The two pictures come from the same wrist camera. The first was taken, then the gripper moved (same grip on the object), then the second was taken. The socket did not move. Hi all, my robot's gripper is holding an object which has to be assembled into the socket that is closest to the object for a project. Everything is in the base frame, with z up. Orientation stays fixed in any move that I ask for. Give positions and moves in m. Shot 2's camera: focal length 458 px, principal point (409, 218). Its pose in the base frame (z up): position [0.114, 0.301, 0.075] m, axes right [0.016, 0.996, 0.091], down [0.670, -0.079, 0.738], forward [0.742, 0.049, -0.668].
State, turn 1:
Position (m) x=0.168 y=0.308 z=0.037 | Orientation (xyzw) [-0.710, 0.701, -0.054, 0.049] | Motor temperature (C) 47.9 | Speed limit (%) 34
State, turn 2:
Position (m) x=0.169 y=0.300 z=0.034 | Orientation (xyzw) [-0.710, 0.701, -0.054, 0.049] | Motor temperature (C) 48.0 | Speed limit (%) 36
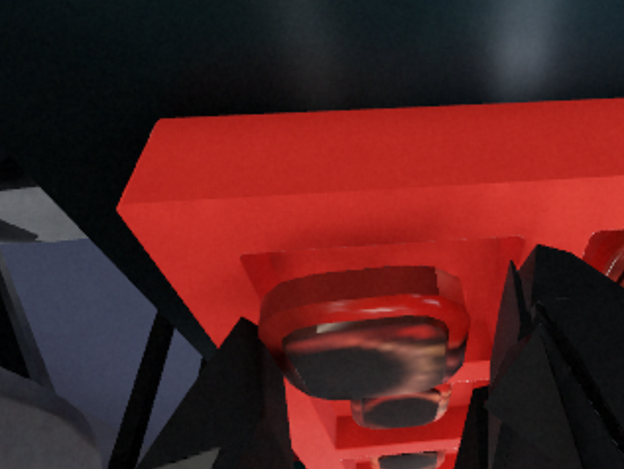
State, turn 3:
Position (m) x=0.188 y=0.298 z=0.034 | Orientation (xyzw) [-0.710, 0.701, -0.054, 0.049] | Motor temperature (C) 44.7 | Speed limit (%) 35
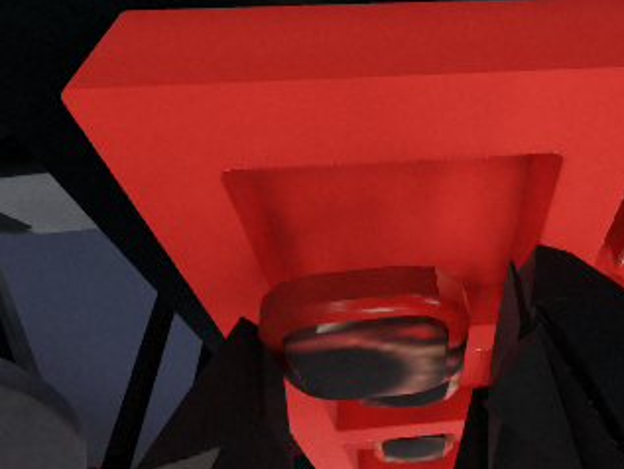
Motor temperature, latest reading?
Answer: 44.7 C

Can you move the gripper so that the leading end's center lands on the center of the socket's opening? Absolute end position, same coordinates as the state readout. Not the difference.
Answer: x=0.186 y=0.305 z=0.025

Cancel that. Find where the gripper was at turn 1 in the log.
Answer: x=0.168 y=0.308 z=0.037

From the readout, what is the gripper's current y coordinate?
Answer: 0.298

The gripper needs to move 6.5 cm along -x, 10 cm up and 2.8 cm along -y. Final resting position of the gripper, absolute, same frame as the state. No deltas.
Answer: x=0.123 y=0.270 z=0.134
